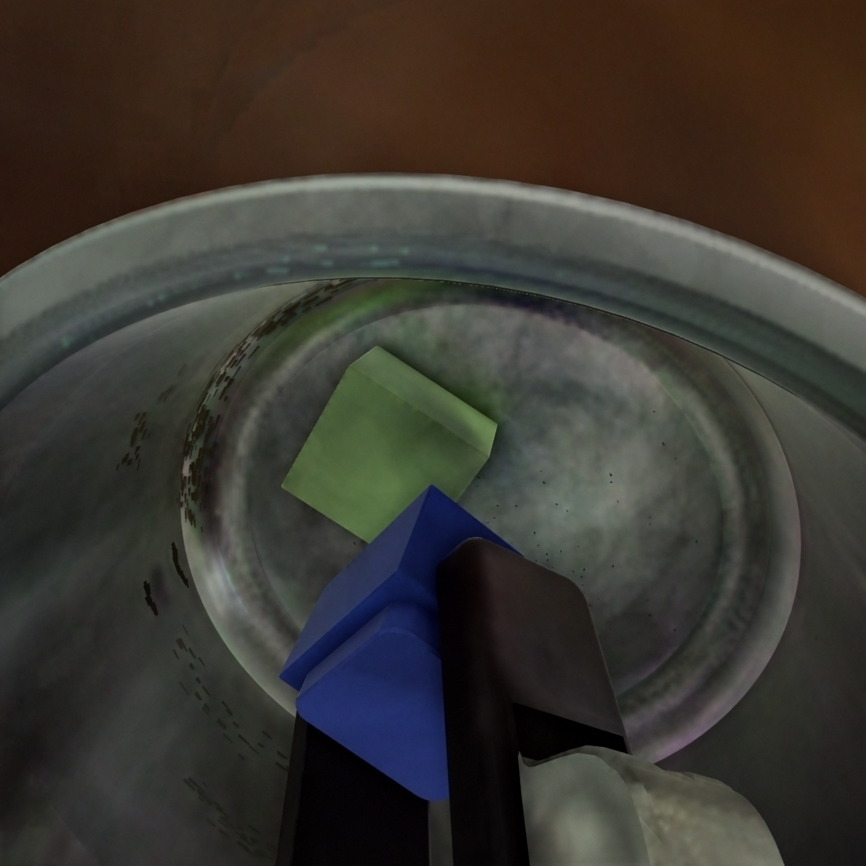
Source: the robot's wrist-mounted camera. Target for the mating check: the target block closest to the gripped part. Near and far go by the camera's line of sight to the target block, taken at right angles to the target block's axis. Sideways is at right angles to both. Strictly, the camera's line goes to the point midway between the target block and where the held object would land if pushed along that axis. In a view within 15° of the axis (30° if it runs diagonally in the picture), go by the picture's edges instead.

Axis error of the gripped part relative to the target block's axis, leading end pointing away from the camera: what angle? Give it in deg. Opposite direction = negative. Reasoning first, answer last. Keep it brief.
If it were straight, the gripped part would be seen about 38° from end-on
It's seen about 46° from end-on
Its rear end leans 46 - 38 = 8° farther from the camera, so its leading end points closer to the camera
=> -8

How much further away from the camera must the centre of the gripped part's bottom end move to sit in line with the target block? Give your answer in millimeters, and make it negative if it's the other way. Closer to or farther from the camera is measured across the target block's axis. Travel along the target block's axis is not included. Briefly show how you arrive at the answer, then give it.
Leading end at (448, 595), target block at (379, 473)
Gap along the axis ≈ 21.4 mm
Pushed straight on, it lands at (465, 529)
Its miss has a component of 17.8 px farther from the camera
Scale that way ≈ 4.36 px/mm
Offset = 17.8 / 4.36 = 4.1 mm
=> -4.1

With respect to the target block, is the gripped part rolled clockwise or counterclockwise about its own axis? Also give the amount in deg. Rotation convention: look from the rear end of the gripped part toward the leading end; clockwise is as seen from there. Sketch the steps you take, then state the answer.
Across its leading end, its midline runs from (373, 538) to (519, 648)
Matched to the target block, that would run from (367, 546) to (527, 642)
So it's rolled about 8° clockwise
=> 8 deg clockwise

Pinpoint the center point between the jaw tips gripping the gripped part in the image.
(428, 628)

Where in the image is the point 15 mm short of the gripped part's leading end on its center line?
(428, 669)

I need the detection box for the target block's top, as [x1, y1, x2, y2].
[278, 364, 490, 569]

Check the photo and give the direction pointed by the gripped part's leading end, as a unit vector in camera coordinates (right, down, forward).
[0.22, -0.48, 0.85]

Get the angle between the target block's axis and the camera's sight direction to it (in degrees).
30

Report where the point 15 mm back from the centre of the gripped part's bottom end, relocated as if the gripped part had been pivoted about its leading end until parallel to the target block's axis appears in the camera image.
(432, 659)

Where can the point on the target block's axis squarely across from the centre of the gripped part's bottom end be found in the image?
(344, 527)
